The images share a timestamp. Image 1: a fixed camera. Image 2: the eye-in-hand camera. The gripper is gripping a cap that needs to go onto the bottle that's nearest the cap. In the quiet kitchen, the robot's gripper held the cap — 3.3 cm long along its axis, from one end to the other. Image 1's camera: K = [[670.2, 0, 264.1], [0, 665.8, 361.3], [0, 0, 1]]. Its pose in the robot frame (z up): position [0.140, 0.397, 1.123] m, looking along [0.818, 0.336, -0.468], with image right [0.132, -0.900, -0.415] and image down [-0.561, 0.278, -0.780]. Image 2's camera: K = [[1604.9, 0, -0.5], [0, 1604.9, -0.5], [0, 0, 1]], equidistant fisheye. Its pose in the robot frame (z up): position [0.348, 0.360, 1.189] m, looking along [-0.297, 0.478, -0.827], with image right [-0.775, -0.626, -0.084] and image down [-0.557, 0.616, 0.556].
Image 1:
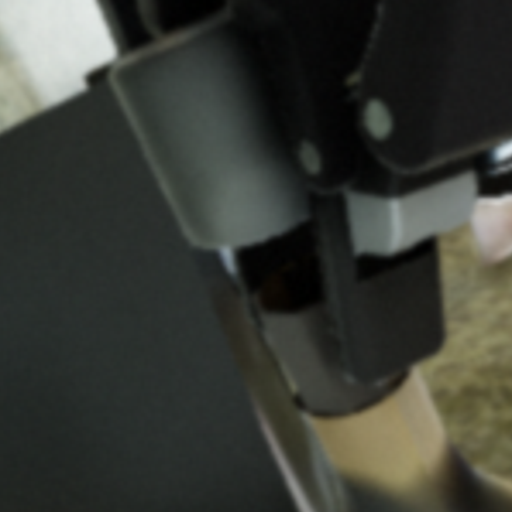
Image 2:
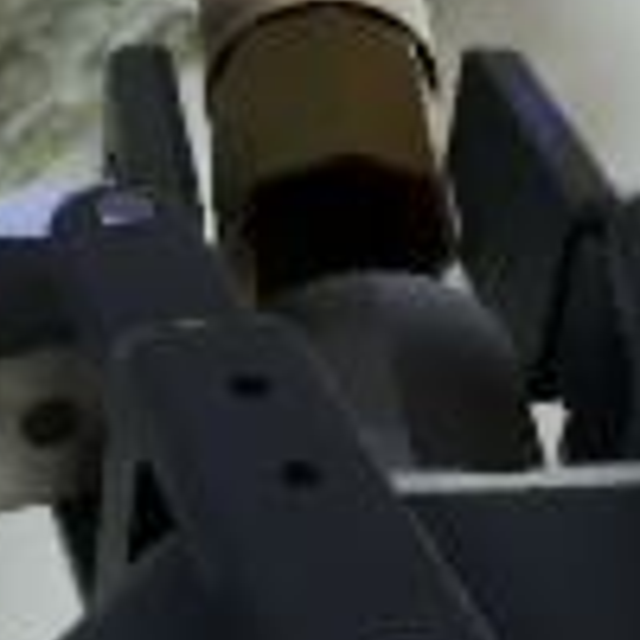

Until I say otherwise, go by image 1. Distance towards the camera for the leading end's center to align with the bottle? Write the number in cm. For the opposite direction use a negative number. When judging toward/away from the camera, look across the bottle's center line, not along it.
-0.1
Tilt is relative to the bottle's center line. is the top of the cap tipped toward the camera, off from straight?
yes
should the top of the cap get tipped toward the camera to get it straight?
no
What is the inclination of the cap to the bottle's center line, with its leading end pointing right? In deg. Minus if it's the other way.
-3
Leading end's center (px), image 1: (265, 209)
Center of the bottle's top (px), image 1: (307, 280)
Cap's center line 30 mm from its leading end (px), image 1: (198, 47)
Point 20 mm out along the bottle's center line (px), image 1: (265, 191)
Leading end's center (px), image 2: (352, 385)
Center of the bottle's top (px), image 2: (340, 250)
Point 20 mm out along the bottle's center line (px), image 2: (356, 396)
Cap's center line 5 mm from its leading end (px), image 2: (359, 424)
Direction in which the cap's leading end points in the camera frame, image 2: [0.02, -0.54, 0.84]
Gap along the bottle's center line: 1.7 cm
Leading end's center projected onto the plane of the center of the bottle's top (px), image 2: (338, 262)
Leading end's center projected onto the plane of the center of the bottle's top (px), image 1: (301, 285)
